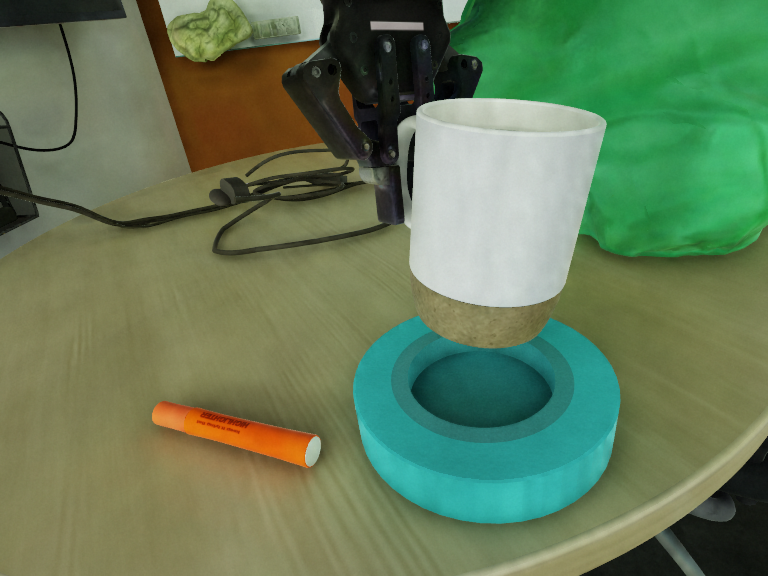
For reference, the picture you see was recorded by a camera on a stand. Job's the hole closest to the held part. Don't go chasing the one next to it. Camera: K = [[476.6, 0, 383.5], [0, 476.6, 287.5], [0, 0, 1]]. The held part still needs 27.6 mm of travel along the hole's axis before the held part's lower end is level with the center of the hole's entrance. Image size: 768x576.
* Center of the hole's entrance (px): [479, 373]
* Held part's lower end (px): [478, 312]
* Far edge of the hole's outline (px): [478, 330]
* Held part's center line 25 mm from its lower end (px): [484, 275]
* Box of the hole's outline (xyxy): [407, 331, 555, 427]
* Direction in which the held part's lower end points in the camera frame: [-0.03, 0.86, 0.50]
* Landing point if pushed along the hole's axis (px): [479, 348]
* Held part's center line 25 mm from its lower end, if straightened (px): [478, 275]
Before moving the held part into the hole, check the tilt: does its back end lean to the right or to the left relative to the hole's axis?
Right
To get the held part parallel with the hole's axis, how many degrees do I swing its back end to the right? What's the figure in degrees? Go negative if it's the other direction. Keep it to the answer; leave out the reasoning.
-8
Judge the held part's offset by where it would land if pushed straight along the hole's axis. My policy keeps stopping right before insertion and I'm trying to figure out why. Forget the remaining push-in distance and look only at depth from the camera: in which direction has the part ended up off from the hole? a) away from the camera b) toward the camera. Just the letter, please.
a
